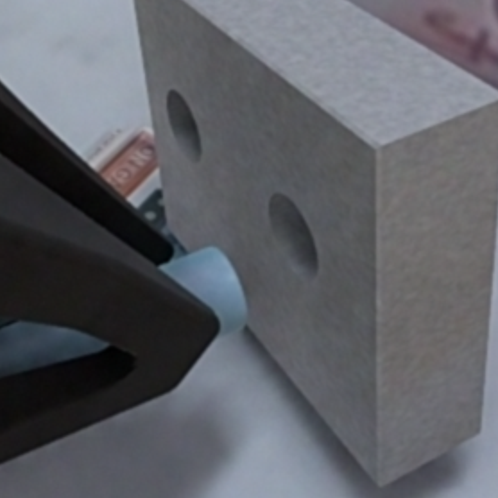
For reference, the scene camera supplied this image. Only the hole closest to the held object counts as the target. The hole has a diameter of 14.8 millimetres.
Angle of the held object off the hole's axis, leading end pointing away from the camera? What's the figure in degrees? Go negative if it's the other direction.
-1
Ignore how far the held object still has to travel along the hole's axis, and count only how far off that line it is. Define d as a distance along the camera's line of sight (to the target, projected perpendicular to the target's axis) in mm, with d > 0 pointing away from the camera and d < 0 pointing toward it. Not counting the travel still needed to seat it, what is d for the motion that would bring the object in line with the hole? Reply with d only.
-5
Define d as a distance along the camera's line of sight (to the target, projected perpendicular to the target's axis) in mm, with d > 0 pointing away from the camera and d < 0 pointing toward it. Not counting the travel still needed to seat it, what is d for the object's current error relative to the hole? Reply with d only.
5
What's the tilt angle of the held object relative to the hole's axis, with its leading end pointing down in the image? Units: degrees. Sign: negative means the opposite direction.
+1
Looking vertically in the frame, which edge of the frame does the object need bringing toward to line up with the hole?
The top edge
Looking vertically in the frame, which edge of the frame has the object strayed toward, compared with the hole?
The bottom edge
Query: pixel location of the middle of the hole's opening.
(292, 237)
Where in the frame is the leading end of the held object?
(228, 286)
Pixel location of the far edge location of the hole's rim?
(277, 244)
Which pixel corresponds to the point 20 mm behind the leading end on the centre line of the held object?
(110, 335)
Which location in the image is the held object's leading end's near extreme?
(240, 281)
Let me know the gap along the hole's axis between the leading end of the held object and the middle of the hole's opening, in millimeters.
11
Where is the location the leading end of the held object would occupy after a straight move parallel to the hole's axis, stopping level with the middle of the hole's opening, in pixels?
(289, 260)
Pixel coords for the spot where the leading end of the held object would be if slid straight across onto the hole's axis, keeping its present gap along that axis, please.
(229, 263)
